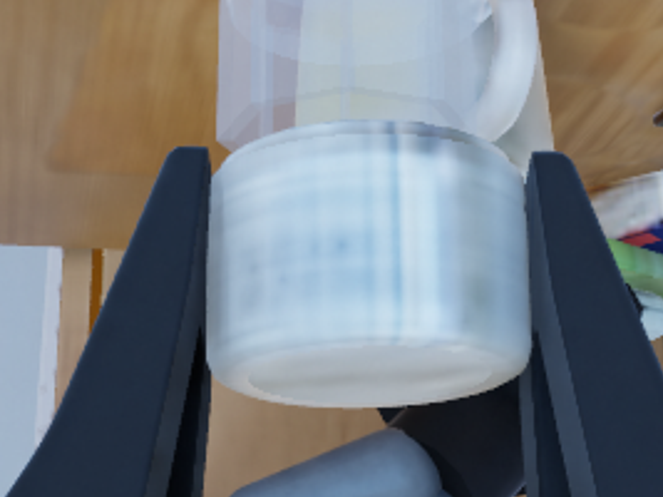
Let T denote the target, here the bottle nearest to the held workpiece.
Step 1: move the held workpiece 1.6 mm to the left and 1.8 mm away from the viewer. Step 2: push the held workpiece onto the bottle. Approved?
No. That move goes the wrong way. Move the held workpiece 1.6 mm to the left and 1.8 mm toward the viewer. Then guide it straight on.
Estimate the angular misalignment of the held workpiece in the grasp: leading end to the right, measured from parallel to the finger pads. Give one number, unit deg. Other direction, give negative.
-1.7
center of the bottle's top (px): (347, 138)
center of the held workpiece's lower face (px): (365, 169)
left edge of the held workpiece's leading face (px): (219, 172)
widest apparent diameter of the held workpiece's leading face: 291 px
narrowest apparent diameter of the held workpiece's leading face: 101 px
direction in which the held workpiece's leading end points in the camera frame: [-0.03, -0.90, 0.44]
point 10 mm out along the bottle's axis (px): (348, 242)
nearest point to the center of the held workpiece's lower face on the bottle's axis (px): (347, 162)
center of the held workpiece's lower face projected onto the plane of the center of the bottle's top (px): (365, 145)
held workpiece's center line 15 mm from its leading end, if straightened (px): (368, 327)
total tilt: 0.8°
